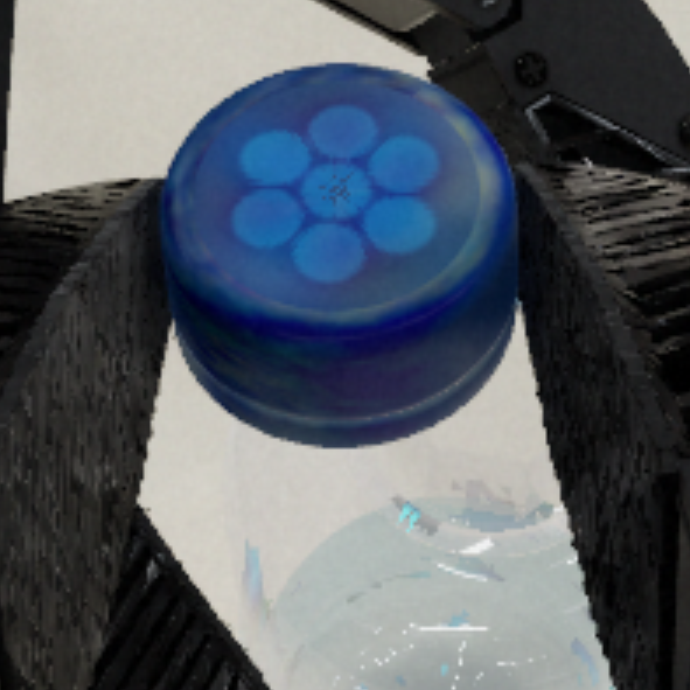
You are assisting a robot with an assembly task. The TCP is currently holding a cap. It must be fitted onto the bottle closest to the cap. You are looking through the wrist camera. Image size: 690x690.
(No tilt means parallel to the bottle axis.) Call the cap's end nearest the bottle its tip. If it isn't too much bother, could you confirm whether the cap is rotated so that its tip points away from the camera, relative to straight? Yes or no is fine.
No

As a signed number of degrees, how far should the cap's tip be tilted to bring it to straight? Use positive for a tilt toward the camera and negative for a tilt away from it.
-9°

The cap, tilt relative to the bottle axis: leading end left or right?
right

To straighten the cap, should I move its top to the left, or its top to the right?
Top to the right
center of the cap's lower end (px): (344, 301)
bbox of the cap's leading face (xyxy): [174, 165, 516, 451]
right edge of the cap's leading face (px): (516, 306)
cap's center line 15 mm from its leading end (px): (337, 201)
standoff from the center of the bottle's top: 11 mm
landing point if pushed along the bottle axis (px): (347, 349)
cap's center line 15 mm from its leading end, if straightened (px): (341, 224)
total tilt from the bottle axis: 9°
